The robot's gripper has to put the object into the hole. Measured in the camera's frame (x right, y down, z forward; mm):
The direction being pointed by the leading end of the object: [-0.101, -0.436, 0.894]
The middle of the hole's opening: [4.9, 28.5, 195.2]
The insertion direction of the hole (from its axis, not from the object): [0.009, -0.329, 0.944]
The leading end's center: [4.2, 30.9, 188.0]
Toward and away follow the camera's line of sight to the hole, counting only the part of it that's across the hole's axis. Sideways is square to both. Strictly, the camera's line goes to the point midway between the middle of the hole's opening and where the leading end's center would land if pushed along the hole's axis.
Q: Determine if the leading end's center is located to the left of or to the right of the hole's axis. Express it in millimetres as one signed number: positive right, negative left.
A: -1
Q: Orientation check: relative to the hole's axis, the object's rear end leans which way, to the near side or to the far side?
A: far side
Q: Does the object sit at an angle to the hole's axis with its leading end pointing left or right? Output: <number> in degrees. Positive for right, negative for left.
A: -6.1
